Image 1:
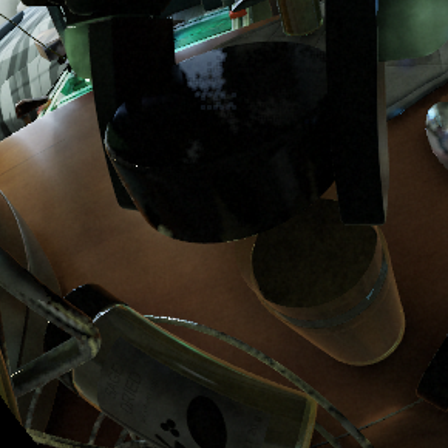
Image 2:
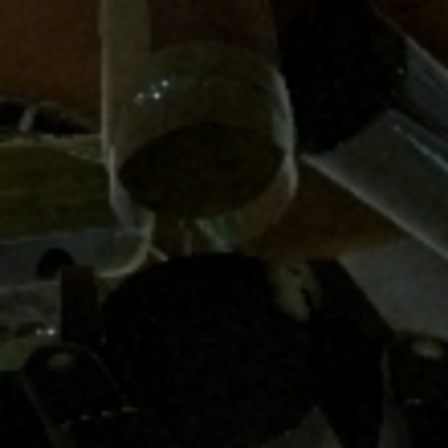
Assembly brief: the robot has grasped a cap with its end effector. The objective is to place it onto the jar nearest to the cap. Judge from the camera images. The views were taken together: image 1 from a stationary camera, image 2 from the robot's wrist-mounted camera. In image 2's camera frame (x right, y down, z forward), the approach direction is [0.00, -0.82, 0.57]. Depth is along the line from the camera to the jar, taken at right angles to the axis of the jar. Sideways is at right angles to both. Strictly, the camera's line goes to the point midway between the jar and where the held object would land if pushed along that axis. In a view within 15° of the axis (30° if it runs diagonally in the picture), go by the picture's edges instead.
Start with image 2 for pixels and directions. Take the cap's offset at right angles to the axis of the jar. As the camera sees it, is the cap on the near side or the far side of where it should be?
the far side

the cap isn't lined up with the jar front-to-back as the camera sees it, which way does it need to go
forward, toward the camera

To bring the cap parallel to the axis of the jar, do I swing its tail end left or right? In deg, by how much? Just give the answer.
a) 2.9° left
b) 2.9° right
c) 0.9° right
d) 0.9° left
a

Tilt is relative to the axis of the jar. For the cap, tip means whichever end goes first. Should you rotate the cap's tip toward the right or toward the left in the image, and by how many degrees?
Toward the right, 2.9°

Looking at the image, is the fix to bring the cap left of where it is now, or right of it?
The fix is to bring it right.

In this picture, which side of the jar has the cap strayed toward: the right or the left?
It has strayed toward the left.

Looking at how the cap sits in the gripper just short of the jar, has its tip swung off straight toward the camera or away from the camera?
Its tip has swung 9.7° away from the camera.

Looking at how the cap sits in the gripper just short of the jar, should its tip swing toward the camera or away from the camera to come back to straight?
Its tip should swing 9.7° toward the camera.
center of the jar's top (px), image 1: [311, 251]
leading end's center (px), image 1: [237, 152]
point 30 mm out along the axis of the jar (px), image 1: [276, 189]
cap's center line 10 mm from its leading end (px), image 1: [222, 105]
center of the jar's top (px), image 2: [199, 163]
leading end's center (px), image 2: [202, 336]
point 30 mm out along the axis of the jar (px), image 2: [211, 269]
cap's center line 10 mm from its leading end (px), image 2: [209, 375]
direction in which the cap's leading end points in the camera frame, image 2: [-0.02, -0.71, 0.70]
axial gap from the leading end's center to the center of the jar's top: 45 mm
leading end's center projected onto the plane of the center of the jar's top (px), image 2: [186, 171]
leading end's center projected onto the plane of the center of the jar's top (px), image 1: [302, 258]
